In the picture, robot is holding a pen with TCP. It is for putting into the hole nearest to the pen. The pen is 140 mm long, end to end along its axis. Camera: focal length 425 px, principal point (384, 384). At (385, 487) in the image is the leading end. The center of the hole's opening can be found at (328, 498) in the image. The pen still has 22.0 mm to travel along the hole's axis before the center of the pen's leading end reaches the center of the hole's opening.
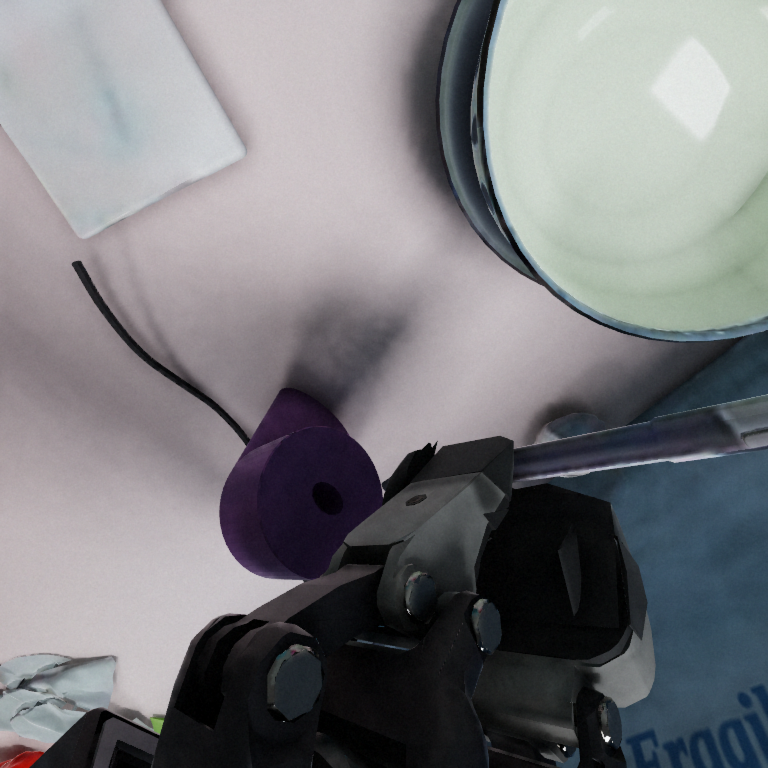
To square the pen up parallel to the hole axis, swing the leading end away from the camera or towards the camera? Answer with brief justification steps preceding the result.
If it were straight, the pen would be seen about 42° from end-on
It's seen about 45° from end-on
Its tail end leans 45 - 42 = 3° away from the camera, so its leading end points towards the camera
Answer: away

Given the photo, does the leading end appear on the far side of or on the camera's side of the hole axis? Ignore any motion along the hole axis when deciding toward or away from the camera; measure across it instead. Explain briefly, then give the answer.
Leading end at (385, 487), hole at (328, 498)
Gap along the axis ≈ 22.0 mm
Pushed straight in, it lands at (347, 495)
Its miss has a component of 20.1 px away from the camera
Scale that way ≈ 2.19 px/mm
Offset = 20.1 / 2.19 = 9.2 mm
Answer: far side

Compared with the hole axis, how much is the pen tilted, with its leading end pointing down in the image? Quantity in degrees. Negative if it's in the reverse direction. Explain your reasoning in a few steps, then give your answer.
Leading end at (385, 487)
50 mm back along its center line: (516, 464)
If it were straight, that would be at (510, 462)
The difference has a component of 3.7 px down in the image
At about 3.87 px/mm, that's 3.7 / 3.87 = 1.0 mm
Its tail end leans asin(1.0 / 50) = 1° that way, so its leading end points up in the image
Answer: -1
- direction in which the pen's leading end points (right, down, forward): [-0.70, 0.28, 0.66]
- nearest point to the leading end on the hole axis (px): (365, 490)
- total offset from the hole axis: 9.2 mm
